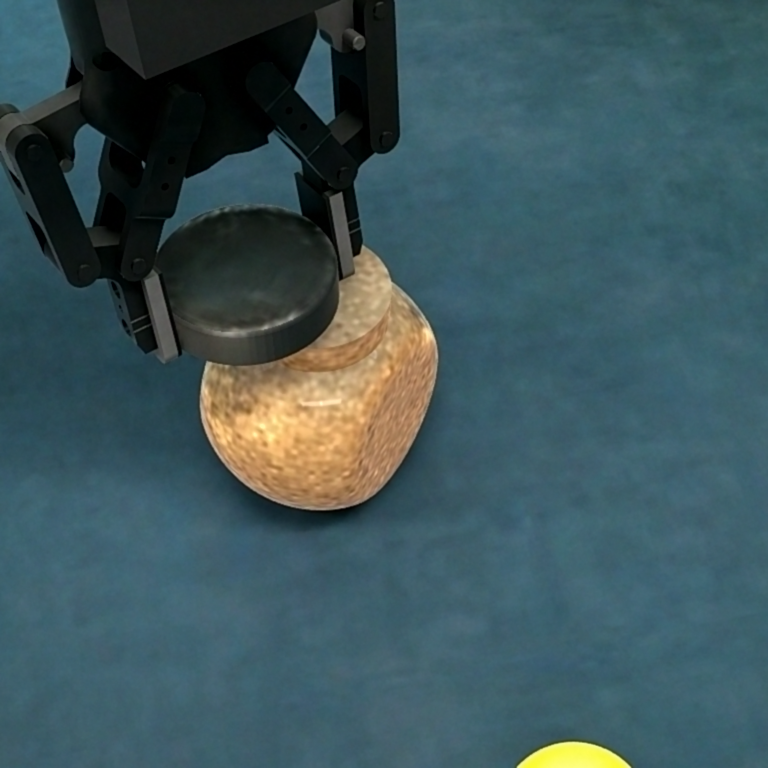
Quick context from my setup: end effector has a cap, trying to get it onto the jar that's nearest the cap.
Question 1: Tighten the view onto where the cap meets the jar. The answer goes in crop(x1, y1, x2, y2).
crop(10, 20, 460, 470)
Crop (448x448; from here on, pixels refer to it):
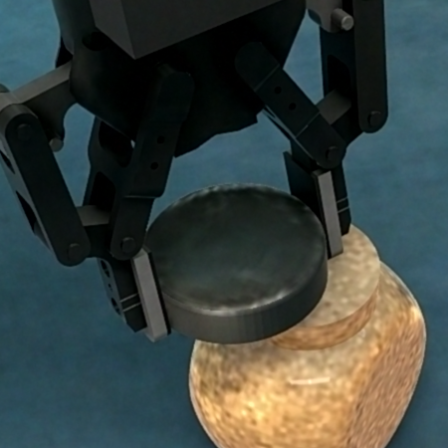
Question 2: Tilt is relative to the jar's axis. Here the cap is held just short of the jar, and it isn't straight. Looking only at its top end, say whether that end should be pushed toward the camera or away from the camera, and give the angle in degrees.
Toward the camera, 4°
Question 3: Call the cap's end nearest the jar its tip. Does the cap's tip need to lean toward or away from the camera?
It needs to lean away from the camera.
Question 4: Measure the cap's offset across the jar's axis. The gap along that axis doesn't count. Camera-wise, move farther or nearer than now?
Farther
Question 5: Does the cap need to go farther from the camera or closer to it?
Farther from the camera, by 6 mm.
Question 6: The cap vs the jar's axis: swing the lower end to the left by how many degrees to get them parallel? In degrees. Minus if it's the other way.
1
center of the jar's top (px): (304, 268)
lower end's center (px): (236, 277)
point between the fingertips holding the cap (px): (237, 283)
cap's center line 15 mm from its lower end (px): (233, 247)
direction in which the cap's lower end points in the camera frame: [0.03, 0.67, 0.74]
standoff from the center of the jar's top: 5 mm
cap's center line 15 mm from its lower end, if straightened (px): (234, 249)
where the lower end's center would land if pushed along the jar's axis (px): (237, 285)
